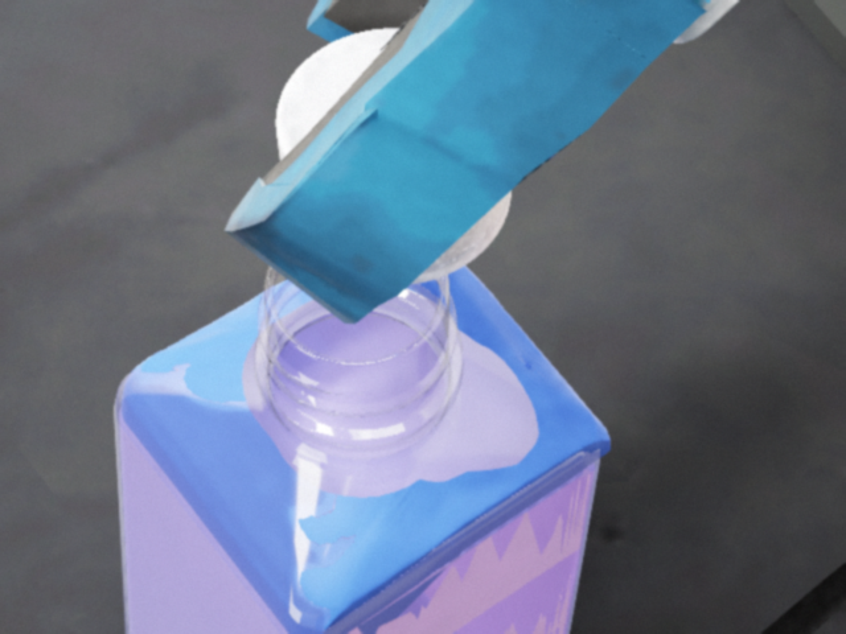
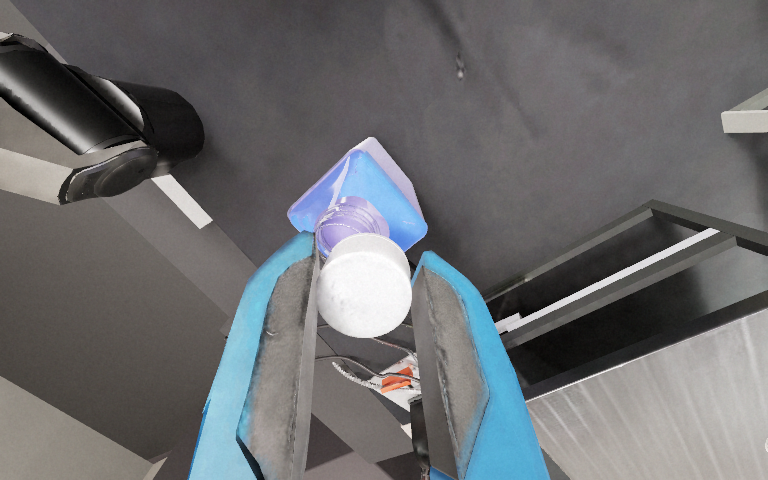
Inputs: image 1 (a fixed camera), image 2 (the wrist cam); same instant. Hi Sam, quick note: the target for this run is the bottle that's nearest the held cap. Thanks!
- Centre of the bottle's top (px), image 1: (357, 285)
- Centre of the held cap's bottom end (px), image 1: (397, 193)
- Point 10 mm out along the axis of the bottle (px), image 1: (358, 253)
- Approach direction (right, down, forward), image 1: [-0.05, 0.56, 0.83]
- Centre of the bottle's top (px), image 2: (339, 253)
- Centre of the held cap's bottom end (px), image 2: (367, 273)
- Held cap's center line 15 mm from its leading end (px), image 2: (364, 288)
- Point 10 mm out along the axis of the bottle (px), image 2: (336, 263)
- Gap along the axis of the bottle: 8.8 mm
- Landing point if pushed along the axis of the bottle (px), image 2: (368, 263)
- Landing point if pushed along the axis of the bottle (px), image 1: (395, 222)
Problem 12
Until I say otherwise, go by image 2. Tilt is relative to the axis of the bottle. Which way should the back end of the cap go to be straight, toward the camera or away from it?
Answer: Away from the camera, by 6.8°.
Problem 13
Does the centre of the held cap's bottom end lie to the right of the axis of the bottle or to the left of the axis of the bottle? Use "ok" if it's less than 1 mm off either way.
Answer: Right
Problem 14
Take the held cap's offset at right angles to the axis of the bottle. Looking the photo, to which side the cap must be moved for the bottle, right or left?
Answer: Left
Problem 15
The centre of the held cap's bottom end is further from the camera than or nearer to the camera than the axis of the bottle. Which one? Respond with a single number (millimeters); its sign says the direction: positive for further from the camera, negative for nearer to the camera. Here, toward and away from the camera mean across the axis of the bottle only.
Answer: 1.4
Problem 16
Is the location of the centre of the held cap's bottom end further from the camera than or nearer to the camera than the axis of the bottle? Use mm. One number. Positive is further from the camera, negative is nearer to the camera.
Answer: 1.4
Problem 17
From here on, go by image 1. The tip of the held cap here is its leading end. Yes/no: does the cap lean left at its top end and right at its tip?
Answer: yes
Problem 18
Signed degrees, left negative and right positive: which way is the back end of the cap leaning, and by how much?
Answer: -7.0°
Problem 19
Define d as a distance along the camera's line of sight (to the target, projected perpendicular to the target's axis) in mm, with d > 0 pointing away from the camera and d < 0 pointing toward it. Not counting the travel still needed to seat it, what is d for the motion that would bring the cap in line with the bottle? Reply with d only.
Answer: -14.3
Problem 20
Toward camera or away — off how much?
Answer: 14.3 mm away from the camera.
